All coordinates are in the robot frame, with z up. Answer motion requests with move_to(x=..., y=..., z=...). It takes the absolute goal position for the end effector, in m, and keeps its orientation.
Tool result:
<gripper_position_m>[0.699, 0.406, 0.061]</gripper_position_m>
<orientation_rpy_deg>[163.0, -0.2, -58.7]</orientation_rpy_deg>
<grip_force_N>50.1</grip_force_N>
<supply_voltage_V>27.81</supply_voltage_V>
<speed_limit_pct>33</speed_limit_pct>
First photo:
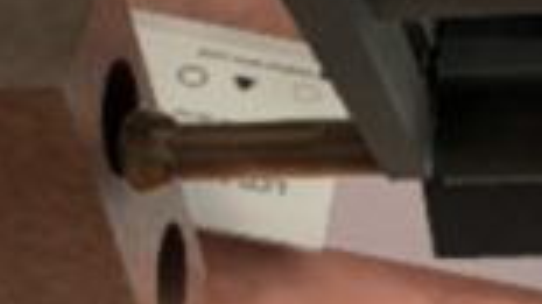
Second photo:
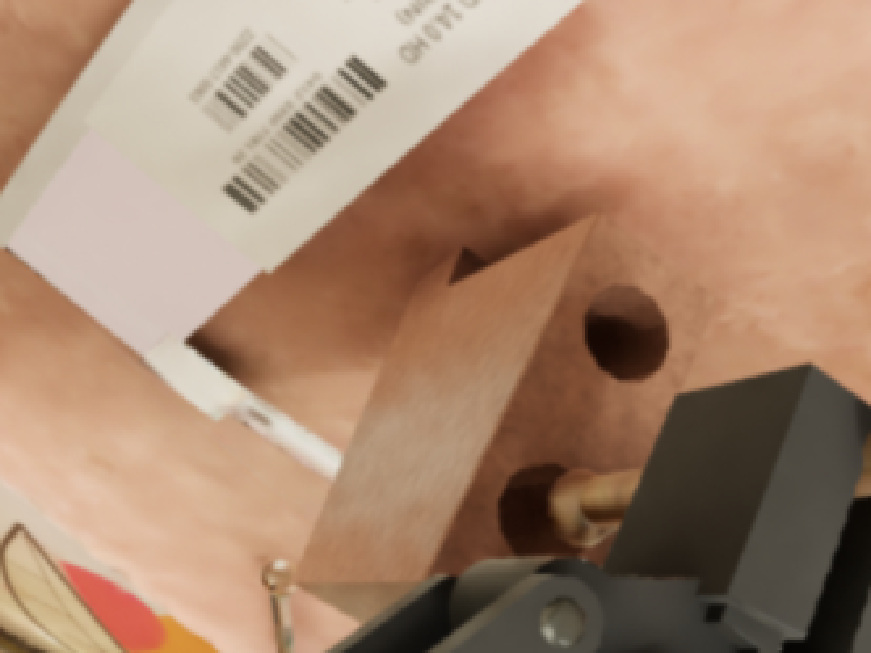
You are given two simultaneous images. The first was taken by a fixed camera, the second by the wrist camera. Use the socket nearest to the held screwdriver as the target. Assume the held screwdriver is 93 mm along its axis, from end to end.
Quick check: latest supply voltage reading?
27.81 V

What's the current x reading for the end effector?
0.699
